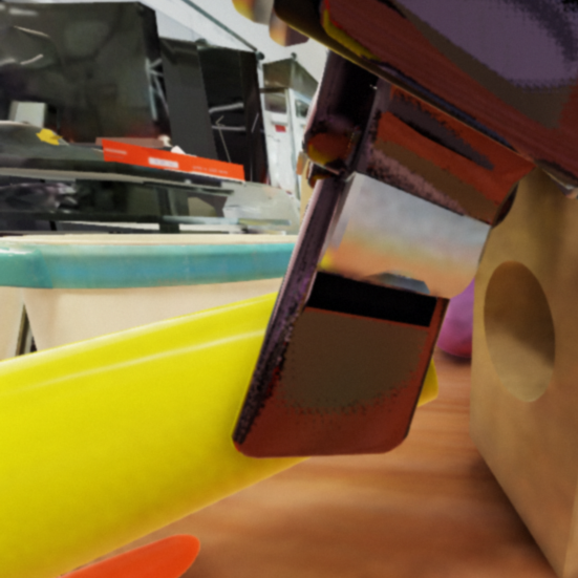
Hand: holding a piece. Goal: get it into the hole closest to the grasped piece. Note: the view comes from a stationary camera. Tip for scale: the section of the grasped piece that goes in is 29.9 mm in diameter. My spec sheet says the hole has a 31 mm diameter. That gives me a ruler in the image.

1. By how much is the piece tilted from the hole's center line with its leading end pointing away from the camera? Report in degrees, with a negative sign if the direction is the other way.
-5
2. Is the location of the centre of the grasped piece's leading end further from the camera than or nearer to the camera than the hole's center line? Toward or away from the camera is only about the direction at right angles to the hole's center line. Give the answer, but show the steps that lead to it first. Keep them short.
Leading end at [411, 331], hole at [513, 330]
Gap along the axis ≈ 19.5 mm
Pushed straight in, it lands at [494, 319]
Its miss has a component of 17.0 px further from the camera
Scale that way ≈ 1.96 px/mm
Offset = 17.0 / 1.96 = 8.7 mm
Answer: Further
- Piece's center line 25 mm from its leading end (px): [268, 381]
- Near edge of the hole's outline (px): [553, 325]
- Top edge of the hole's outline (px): [503, 262]
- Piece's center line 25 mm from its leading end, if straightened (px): [259, 352]
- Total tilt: 13 degrees
